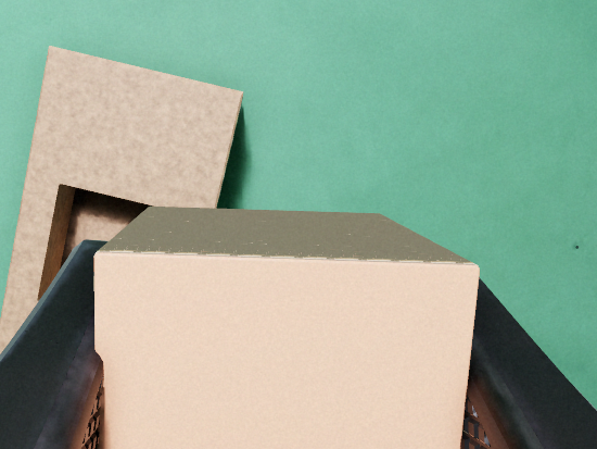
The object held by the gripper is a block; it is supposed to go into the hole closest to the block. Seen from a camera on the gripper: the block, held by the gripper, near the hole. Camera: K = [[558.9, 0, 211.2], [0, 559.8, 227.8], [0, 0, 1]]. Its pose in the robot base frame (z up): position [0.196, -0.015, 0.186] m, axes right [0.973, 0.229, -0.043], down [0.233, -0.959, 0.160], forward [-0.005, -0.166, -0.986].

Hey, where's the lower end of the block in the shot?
(259, 317)
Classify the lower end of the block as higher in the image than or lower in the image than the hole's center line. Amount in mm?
Higher, 8.8 mm
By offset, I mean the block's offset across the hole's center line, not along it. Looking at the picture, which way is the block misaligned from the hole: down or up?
Up
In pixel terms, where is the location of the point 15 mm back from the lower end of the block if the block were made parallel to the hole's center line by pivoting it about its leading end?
(265, 361)
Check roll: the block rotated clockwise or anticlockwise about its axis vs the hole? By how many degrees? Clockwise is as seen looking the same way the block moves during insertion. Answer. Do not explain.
Anticlockwise, 12 deg
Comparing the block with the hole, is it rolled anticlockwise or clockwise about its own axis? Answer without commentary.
Anticlockwise
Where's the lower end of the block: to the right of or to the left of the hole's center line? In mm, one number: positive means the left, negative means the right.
-37.9
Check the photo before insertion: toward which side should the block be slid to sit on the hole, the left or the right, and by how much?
The left, 37.9 mm
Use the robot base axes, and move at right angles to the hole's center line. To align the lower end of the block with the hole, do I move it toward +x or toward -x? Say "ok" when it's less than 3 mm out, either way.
-x
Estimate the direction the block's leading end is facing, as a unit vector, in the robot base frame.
[-0.01, 0.00, -1.00]
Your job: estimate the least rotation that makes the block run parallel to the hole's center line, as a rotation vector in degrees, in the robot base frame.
[0, -1, 0]
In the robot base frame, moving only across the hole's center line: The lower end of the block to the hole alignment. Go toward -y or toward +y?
-y
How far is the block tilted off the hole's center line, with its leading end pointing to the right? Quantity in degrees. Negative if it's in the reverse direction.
0
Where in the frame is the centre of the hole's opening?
(109, 258)
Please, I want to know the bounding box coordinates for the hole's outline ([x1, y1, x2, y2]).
[36, 183, 185, 330]
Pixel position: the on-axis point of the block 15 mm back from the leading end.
(266, 362)
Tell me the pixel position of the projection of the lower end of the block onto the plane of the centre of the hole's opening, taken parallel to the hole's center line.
(247, 227)
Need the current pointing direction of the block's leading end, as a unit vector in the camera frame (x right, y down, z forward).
[0.03, -0.16, 0.99]
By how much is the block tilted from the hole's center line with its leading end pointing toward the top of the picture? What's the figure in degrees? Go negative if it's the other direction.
0
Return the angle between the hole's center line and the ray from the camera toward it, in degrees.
18 deg
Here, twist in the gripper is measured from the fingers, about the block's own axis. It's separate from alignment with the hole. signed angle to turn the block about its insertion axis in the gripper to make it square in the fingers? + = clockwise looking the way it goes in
+2°
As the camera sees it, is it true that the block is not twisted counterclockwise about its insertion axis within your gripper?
No
